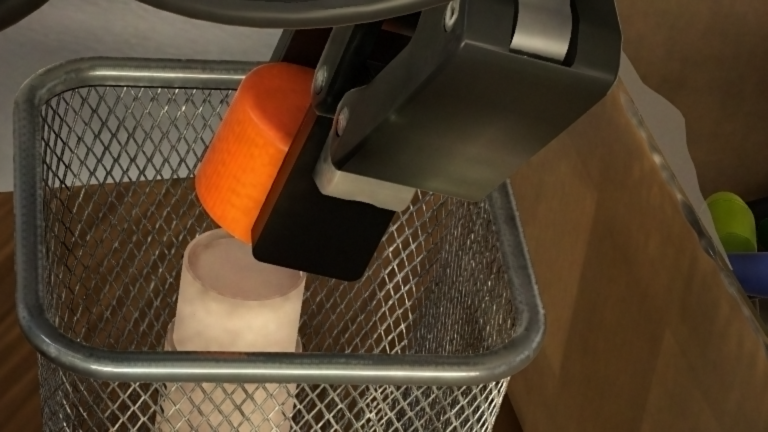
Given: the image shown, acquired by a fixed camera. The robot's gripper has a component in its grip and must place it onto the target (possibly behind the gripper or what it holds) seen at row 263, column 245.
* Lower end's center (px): (263,202)
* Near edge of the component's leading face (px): (255,248)
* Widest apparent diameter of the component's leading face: 146 px
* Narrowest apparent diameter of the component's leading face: 87 px
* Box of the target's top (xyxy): [183, 226, 305, 300]
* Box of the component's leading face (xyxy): [194, 152, 330, 254]
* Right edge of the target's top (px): (307,271)
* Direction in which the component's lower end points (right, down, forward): [-0.39, 0.71, 0.59]
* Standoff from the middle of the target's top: 15.6 mm
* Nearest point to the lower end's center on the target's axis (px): (253,197)
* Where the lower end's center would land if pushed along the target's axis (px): (254,268)
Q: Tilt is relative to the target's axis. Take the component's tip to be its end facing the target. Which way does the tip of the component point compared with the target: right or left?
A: Left
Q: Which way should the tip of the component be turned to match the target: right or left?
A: Right
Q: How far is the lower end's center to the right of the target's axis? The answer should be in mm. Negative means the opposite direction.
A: 1.9
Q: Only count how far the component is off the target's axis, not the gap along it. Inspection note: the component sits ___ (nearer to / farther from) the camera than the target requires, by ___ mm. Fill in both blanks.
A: Nearer to, 1.3 mm
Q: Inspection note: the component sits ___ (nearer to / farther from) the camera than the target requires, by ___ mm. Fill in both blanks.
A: Nearer to, 1.3 mm
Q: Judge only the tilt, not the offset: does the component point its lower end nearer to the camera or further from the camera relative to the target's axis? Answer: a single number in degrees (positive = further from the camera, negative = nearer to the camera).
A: 4
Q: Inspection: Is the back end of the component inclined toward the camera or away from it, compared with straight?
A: The back end is inclined 4° toward the camera.
